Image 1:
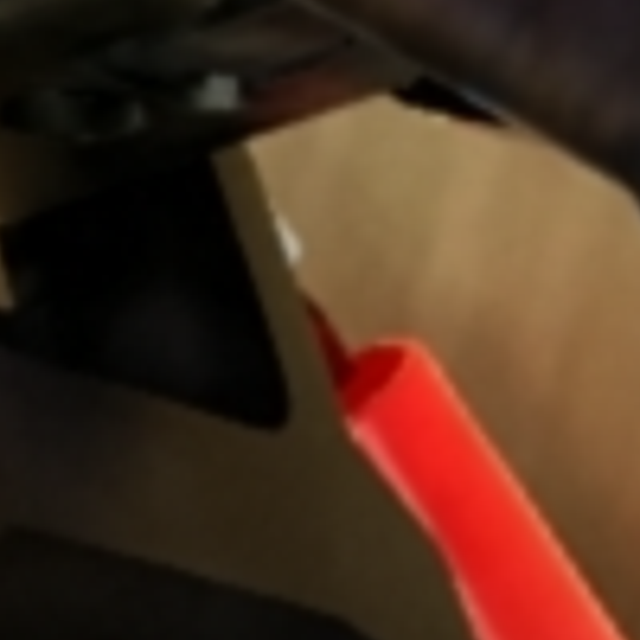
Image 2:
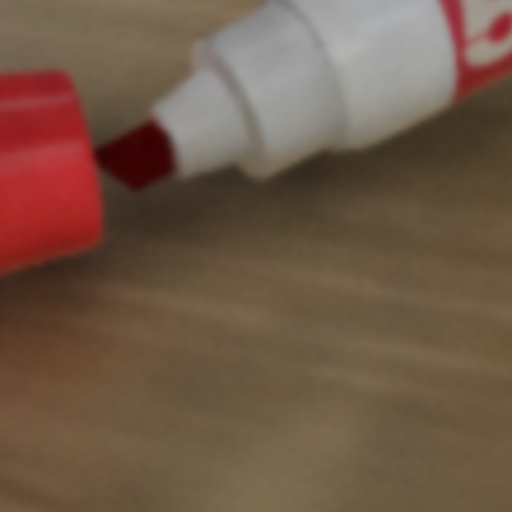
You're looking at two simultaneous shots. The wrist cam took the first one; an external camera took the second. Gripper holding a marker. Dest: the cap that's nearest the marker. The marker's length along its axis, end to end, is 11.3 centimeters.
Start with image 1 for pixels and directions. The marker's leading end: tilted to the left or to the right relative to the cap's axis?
Right
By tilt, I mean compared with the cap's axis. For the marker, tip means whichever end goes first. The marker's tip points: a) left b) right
b
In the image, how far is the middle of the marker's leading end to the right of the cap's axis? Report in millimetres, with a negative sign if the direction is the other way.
3.1
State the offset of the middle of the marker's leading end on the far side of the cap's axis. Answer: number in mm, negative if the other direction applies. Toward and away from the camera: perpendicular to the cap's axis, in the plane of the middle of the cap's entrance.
-1.4
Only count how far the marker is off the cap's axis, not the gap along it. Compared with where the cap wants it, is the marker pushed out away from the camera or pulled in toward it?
Pulled in
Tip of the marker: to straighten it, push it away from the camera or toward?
Toward
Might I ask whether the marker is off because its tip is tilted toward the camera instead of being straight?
No
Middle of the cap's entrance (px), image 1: (297, 419)
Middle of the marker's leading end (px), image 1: (341, 379)
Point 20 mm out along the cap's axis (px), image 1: (105, 89)
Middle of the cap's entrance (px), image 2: (79, 159)
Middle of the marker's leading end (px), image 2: (97, 172)
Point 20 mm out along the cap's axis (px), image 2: (297, 117)
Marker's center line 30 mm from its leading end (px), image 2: (391, 19)
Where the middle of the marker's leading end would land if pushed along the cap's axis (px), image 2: (88, 173)
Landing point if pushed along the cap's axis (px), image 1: (349, 392)
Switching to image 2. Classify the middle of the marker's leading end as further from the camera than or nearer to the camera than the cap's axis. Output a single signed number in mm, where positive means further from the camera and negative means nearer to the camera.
-3.1
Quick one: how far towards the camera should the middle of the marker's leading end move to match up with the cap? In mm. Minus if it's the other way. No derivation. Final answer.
-3.1
